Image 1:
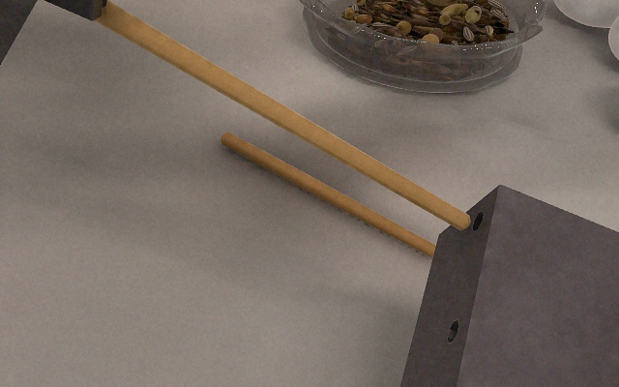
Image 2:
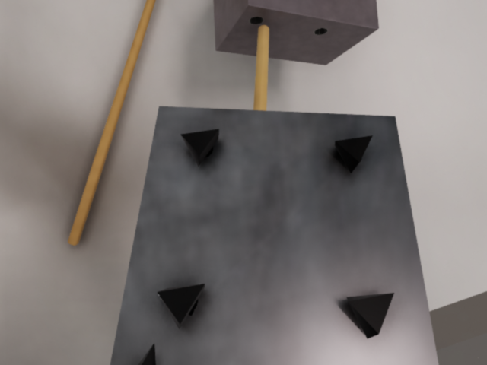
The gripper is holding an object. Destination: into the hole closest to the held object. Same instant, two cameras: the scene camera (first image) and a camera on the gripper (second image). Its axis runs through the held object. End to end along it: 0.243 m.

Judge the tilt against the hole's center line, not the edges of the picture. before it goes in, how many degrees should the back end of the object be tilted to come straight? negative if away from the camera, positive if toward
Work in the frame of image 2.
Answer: -6°
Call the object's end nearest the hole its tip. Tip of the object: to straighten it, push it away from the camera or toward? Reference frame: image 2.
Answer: Toward
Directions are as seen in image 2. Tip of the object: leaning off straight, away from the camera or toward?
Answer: Away
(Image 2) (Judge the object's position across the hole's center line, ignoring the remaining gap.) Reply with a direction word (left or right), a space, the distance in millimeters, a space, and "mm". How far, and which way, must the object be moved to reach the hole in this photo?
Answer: left 3.0 mm
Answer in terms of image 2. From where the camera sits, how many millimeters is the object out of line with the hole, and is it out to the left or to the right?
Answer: 3.0 mm, to the right
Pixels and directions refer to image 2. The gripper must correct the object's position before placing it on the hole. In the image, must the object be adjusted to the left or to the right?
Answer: To the left
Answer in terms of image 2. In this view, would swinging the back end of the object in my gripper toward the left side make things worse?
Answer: Yes
